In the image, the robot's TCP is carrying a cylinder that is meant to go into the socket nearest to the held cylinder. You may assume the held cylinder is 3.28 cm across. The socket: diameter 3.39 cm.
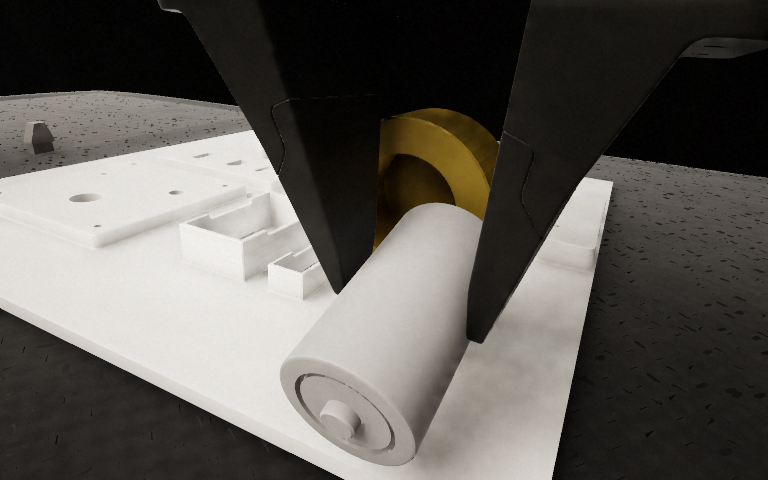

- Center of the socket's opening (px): [403, 209]
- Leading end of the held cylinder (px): [449, 250]
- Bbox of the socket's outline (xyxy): [354, 153, 456, 262]
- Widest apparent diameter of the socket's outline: 112 px
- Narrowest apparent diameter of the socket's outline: 97 px
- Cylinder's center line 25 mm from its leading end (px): [412, 307]
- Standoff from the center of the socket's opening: 4.1 mm
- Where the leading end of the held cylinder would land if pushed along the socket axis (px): [453, 245]
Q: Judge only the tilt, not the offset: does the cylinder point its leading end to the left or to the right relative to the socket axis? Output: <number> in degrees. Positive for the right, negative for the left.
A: 2.3
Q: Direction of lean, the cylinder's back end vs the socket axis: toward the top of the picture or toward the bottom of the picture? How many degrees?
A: 16.0° down
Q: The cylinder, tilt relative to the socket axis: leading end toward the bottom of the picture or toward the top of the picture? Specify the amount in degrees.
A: 16.0° up
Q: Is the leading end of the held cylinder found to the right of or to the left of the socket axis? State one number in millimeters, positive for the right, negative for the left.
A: 16.6
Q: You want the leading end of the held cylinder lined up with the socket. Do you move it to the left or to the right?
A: Left
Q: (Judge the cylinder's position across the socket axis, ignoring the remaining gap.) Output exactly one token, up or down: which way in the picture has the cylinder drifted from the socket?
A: down
